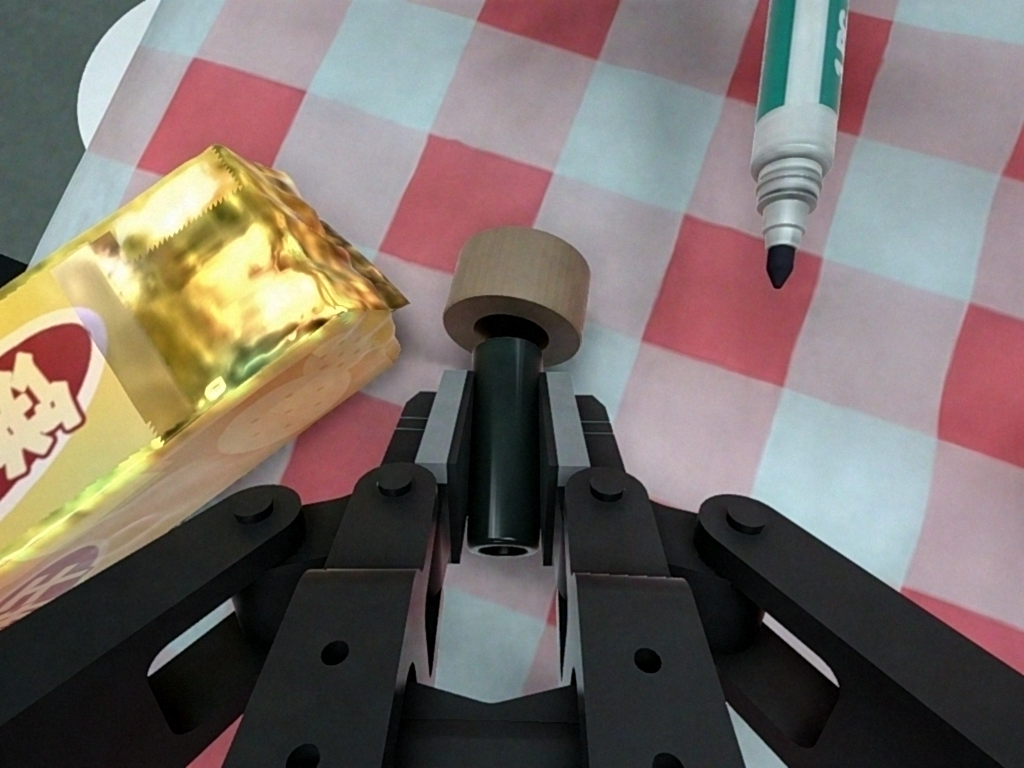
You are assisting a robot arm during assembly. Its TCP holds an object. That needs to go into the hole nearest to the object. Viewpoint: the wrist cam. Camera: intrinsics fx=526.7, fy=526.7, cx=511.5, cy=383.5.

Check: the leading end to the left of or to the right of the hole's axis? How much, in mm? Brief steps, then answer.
Leading end at (507, 355), hole at (511, 335)
Gap along the axis ≈ 5.1 mm
Pushed straight in, it lands at (511, 336)
Its miss has a component of 0.4 px to the right
Scale that way ≈ 4.28 px/mm
Offset = 0.4 / 4.28 = 0.1 mm
So: 0.1 mm right
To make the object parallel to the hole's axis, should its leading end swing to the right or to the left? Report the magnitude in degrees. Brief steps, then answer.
Leading end at (507, 355)
30 mm back along its center line: (504, 481)
If it were straight, that would be at (481, 481)
The difference has a component of 22.5 px to the right
At about 4.89 px/mm, that's 22.5 / 4.89 = 4.6 mm
Its tail end leans asin(4.6 / 30) = 9° that way, so its leading end points to the left
So: 9° right
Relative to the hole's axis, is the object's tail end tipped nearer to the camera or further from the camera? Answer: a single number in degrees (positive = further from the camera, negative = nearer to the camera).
-5
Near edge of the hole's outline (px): (515, 315)
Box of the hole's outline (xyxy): [473, 314, 549, 354]
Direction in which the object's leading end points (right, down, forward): [0.02, -0.88, 0.48]
